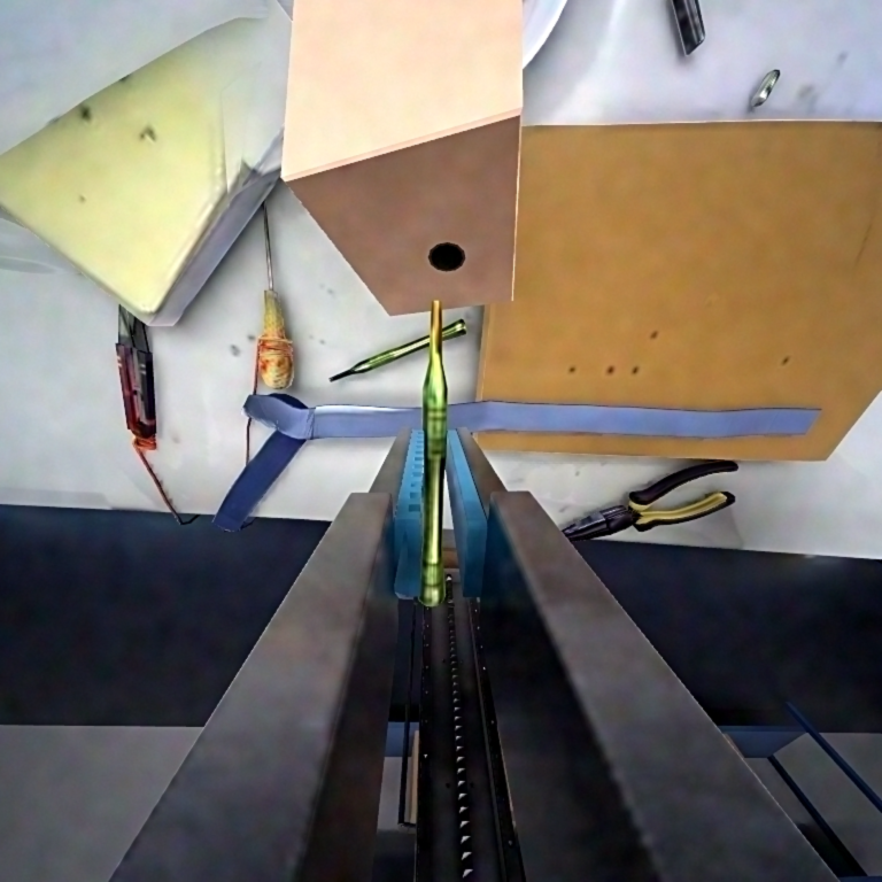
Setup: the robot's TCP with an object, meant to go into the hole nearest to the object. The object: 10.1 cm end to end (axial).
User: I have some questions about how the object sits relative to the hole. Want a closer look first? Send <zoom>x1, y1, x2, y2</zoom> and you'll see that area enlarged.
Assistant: <zoom>370, 210, 570, 410</zoom>
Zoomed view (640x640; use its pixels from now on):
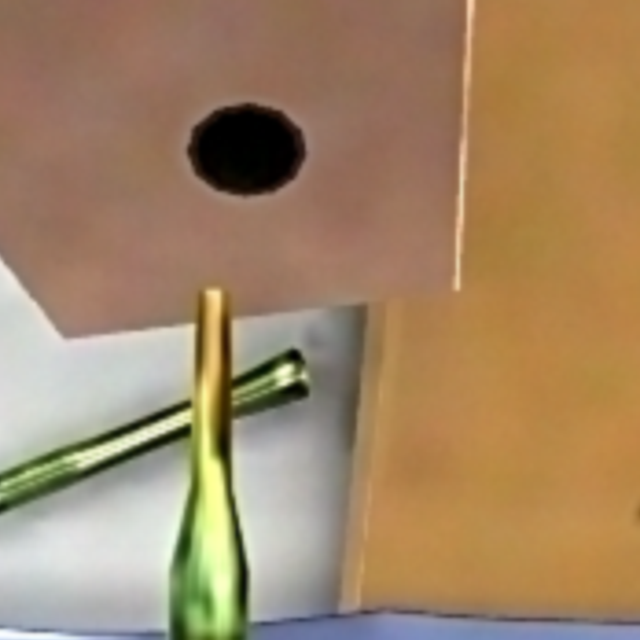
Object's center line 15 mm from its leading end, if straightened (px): (210, 452)
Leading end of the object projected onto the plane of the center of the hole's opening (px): (217, 150)
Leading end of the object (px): (214, 295)
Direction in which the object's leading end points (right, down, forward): [0.02, -0.98, -0.20]
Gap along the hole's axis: 14.2 mm
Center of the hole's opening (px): (246, 153)
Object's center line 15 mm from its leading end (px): (211, 465)

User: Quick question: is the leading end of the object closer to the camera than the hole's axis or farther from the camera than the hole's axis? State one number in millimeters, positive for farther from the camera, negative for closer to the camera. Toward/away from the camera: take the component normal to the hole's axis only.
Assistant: -0.3

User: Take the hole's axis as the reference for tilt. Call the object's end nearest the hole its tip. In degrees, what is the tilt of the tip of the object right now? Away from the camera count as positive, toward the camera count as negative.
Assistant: -16.1°

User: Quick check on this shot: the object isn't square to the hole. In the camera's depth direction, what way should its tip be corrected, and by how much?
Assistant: Away from the camera, 16.1°
